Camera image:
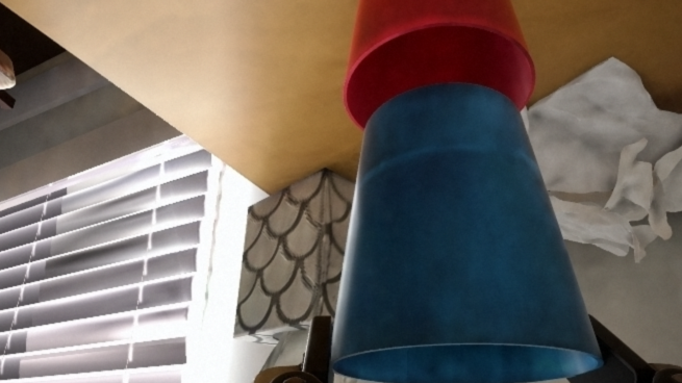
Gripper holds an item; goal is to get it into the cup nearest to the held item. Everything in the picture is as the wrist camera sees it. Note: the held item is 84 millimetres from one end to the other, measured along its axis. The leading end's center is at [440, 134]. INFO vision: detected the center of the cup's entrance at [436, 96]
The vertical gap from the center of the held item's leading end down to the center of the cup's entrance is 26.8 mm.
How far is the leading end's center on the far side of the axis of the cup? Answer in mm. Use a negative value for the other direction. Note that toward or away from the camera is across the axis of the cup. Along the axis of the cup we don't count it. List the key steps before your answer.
Leading end at [440, 134], cup at [436, 96]
Gap along the axis ≈ 26.8 mm
Pushed straight in, it lands at [436, 77]
Its miss has a component of 19.1 px closer to the camera
Scale that way ≈ 1.66 px/mm
Offset = 19.1 / 1.66 = 11.5 mm
=> -11.5
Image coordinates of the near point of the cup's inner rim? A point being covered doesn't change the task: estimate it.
[431, 26]
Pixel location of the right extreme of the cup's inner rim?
[531, 85]
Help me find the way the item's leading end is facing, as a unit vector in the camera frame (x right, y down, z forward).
[0.02, -0.90, 0.43]
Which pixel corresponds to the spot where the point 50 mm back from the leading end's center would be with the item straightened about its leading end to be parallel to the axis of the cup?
[450, 263]
